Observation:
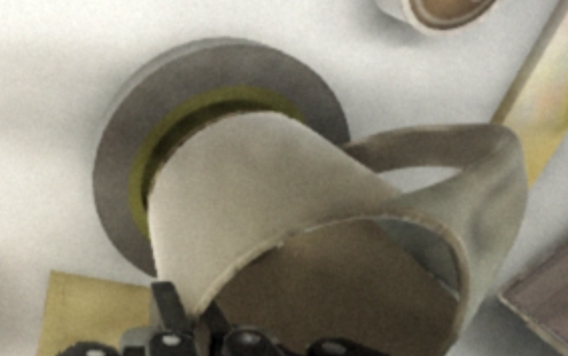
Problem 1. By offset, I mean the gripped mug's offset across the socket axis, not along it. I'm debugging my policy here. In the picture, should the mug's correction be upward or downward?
Downward
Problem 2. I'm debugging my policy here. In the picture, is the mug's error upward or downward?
Upward
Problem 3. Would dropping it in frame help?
Yes
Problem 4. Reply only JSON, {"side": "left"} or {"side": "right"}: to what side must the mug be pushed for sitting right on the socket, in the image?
{"side": "right"}
